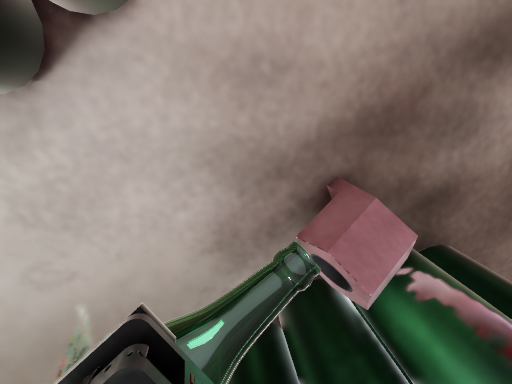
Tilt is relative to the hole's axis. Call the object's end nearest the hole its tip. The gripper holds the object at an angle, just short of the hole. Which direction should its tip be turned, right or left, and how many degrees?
Left, 6 degrees

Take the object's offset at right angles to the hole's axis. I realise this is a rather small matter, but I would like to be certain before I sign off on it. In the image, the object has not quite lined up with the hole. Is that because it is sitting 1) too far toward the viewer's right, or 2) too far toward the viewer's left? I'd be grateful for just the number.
2

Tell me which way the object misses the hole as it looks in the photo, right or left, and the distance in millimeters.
Left, 17.3 millimeters

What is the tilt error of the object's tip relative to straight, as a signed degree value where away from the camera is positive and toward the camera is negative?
-9°
